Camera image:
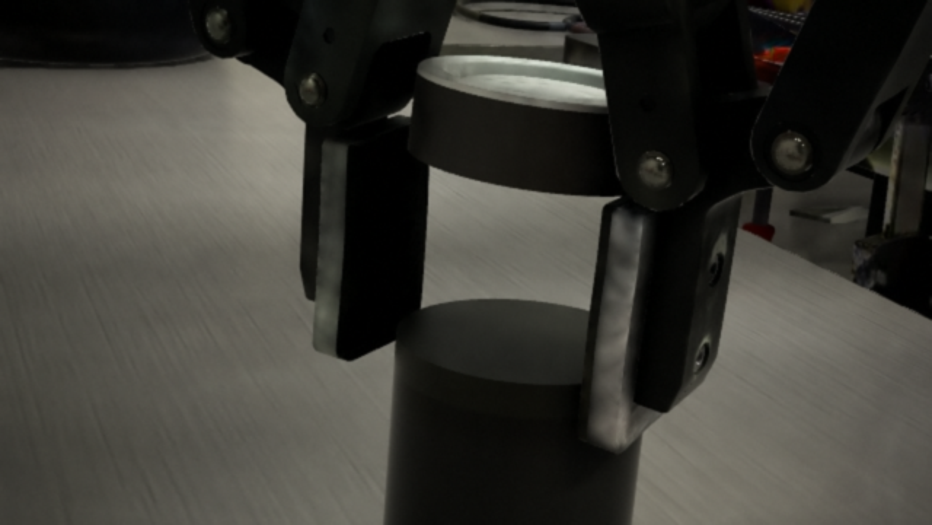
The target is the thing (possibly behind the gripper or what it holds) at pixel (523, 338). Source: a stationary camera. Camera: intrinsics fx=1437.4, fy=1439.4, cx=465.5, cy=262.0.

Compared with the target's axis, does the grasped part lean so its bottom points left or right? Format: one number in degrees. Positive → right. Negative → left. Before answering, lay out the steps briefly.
Bottom at (536, 162)
10 mm back along its center line: (545, 98)
If it were straight, that would be at (542, 98)
The difference has a component of 3.6 px right
At about 6.55 px/mm, that's 3.6 / 6.55 = 0.5 mm
Its top leans asin(0.5 / 10) = 3° that way, so its bottom points left
Answer: -3
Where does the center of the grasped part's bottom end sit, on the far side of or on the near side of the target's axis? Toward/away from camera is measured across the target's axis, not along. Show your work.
Bottom at (536, 162), target at (523, 338)
Gap along the axis ≈ 27.2 mm
Pushed straight on, it lands at (522, 328)
Its miss has a component of 9.2 px to the far side
Scale that way ≈ 2.02 px/mm
Offset = 9.2 / 2.02 = 4.6 mm
Answer: far side
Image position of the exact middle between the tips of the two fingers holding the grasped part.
(489, 391)
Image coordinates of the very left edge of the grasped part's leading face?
(407, 144)
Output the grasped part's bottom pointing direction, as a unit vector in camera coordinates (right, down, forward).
[-0.12, 0.95, 0.28]
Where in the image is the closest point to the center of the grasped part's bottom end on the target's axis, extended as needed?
(538, 168)
